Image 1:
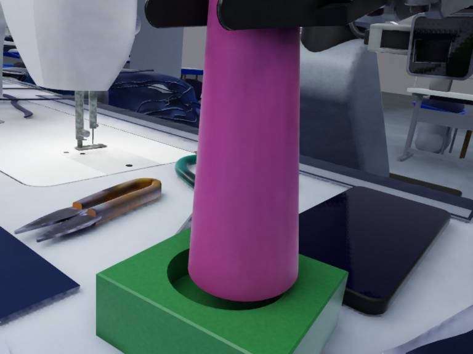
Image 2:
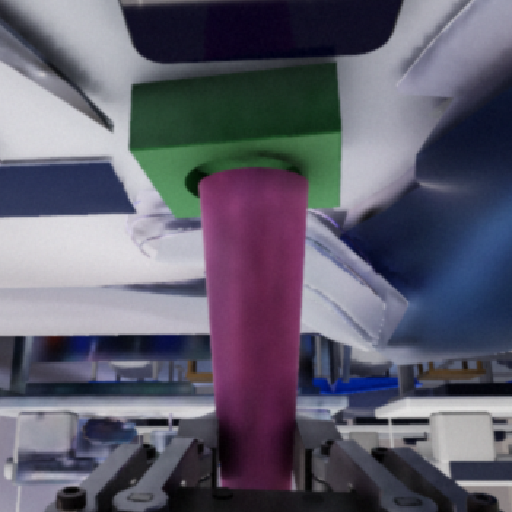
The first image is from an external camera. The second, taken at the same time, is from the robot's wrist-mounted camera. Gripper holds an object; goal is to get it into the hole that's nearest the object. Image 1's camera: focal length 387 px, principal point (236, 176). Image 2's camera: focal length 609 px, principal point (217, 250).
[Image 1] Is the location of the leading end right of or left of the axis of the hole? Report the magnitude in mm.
Right, 5.0 mm

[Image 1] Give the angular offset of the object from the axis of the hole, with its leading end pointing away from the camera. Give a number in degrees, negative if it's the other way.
4

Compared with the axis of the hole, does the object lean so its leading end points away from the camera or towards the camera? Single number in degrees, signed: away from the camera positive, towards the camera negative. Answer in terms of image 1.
4
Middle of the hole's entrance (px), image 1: (228, 272)
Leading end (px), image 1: (243, 265)
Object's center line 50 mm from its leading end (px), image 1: (248, 131)
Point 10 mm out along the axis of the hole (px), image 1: (231, 247)
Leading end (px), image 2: (253, 185)
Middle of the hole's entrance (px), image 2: (244, 183)
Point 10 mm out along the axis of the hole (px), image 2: (244, 208)
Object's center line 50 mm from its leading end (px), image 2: (254, 324)
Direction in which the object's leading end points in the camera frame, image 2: [0.01, -0.98, 0.22]
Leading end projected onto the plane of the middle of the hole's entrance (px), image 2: (253, 178)
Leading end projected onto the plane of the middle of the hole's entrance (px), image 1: (242, 272)
